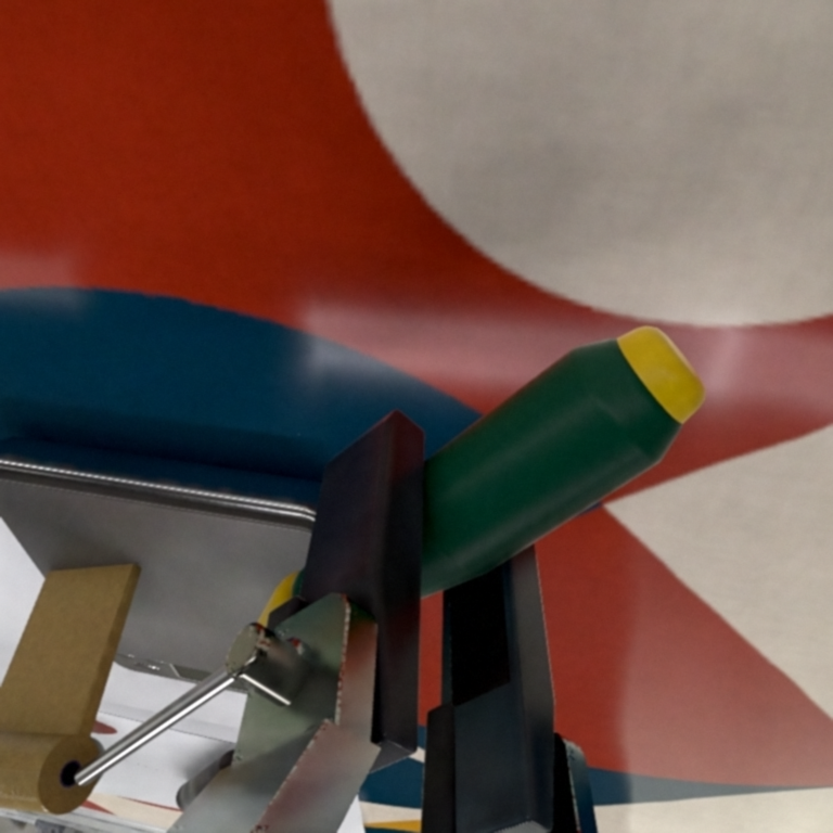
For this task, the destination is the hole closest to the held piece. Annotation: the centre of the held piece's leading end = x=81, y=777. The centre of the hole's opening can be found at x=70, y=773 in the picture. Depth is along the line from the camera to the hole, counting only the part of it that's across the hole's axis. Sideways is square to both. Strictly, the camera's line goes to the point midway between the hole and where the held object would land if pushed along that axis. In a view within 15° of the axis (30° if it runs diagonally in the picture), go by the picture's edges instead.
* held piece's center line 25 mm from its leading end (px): x=137, y=738
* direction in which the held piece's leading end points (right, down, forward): [-0.72, 0.57, 0.40]
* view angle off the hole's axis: 40°
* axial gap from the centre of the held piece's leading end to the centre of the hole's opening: 6 mm
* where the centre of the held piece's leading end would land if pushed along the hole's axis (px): x=64, y=776
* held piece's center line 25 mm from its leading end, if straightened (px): x=155, y=784

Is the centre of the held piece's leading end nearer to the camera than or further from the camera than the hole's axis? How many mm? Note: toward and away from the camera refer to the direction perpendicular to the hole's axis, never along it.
2 mm nearer

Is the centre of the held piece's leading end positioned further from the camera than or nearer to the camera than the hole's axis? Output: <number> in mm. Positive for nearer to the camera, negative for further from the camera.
2

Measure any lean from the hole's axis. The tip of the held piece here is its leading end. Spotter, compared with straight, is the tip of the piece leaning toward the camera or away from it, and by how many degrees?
Away from the camera, 16°

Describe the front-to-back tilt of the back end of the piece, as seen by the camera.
Leaning toward the camera

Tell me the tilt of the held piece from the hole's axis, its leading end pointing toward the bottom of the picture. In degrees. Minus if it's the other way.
21

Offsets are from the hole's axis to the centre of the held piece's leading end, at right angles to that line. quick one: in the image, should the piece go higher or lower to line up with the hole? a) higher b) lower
a

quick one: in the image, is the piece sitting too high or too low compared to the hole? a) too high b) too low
b
